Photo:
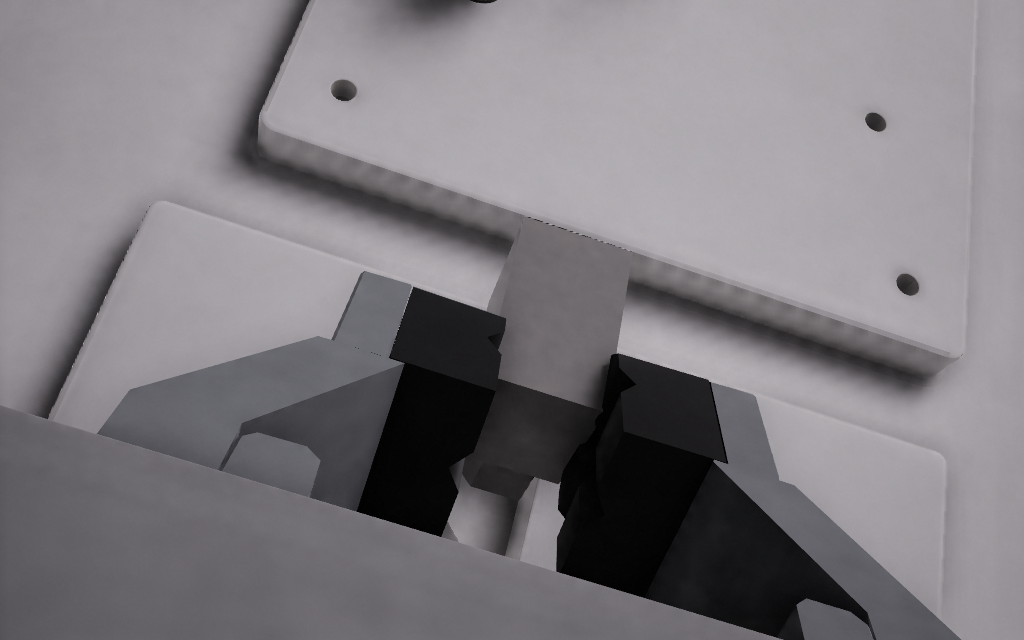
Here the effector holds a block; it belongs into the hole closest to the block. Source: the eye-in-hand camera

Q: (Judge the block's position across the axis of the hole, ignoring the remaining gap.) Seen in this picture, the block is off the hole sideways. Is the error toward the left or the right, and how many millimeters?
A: Toward the left, 1.8 mm

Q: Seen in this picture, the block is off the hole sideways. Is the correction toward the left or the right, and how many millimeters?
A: Toward the right, 1.8 mm

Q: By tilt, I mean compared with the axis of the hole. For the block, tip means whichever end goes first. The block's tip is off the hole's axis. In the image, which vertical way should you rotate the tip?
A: Up

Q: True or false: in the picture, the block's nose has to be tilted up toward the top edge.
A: True

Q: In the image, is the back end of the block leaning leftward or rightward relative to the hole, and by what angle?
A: Rightward, 2°

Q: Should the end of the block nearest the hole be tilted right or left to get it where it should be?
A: right

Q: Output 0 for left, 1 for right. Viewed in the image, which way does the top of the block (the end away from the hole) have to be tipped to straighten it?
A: 0

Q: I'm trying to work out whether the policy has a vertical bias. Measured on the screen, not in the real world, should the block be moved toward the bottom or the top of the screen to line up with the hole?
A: Bottom
